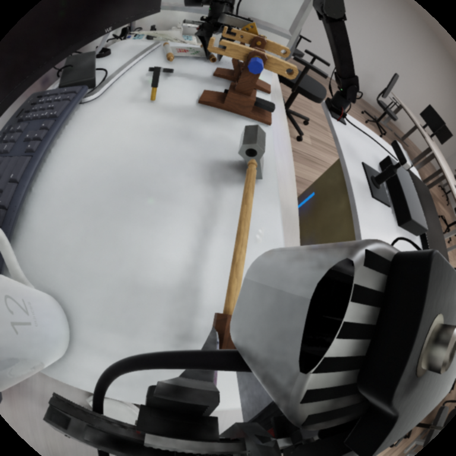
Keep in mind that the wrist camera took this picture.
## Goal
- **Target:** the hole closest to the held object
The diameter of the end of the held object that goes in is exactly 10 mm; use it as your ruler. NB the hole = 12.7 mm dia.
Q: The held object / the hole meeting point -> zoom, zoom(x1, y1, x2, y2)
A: zoom(210, 120, 310, 220)
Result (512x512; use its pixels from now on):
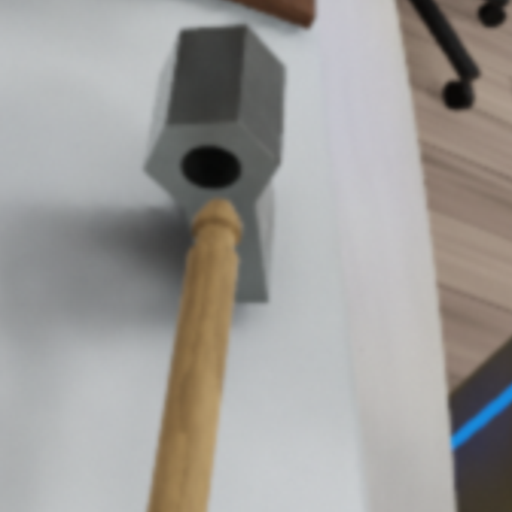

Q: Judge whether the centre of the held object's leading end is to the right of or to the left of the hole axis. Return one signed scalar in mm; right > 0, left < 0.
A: 3

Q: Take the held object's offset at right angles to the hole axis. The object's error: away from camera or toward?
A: Away from the camera.

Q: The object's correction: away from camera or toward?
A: Toward the camera.
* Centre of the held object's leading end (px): (219, 208)
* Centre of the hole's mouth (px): (211, 168)
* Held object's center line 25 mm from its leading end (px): (207, 297)
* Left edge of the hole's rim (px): (180, 164)
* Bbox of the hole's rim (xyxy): [180, 146, 241, 189]
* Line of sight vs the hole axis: 43°
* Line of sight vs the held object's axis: 44°
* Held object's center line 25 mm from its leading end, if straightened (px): (209, 299)
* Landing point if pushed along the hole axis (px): (222, 177)
